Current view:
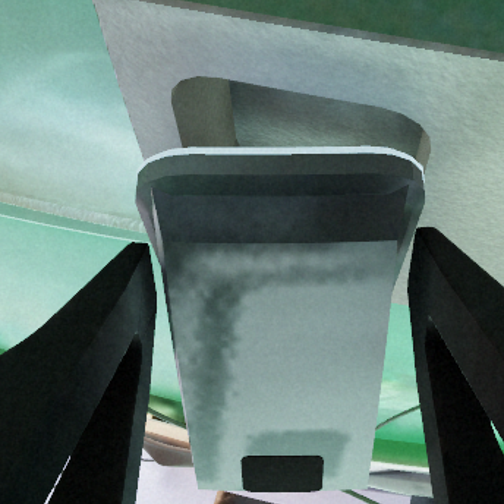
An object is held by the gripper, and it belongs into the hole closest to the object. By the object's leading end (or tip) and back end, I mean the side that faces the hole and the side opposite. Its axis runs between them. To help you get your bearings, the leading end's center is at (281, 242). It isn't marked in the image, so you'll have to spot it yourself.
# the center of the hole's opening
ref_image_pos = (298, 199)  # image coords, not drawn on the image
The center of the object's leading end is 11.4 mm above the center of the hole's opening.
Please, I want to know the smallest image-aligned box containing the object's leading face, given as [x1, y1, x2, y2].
[126, 138, 432, 303]

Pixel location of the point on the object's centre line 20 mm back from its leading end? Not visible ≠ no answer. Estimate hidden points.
(281, 345)

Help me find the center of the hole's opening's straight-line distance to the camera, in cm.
14.0 cm

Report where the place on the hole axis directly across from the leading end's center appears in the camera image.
(284, 250)

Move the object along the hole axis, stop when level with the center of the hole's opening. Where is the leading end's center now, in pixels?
(295, 190)

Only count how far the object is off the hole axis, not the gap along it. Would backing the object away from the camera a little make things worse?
No

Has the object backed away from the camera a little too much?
No

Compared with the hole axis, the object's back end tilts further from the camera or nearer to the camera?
nearer

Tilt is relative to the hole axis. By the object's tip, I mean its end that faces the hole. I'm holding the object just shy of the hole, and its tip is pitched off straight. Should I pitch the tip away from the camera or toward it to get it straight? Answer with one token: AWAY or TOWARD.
TOWARD

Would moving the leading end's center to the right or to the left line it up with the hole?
right

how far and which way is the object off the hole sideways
0.9 mm left

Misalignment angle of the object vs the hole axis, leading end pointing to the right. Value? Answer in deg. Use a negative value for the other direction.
-14

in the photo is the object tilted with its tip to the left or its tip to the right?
left

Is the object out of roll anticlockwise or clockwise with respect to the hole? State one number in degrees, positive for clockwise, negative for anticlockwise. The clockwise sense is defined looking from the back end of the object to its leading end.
1
